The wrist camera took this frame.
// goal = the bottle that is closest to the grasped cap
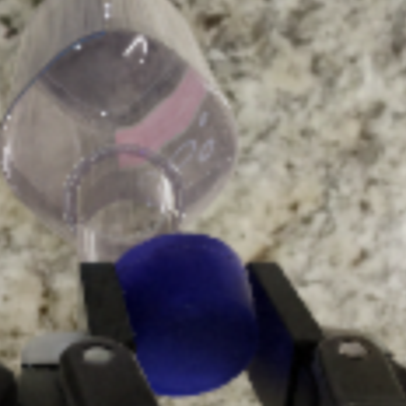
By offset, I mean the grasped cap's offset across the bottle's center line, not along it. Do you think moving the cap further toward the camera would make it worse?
Yes

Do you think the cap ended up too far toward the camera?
Yes

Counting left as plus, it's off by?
-9 mm

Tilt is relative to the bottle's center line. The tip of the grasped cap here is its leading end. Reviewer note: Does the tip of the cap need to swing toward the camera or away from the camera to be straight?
The tip needs to swing 13° away from the camera.

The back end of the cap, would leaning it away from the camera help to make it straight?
No

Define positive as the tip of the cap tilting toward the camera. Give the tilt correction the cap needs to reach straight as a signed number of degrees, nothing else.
-13
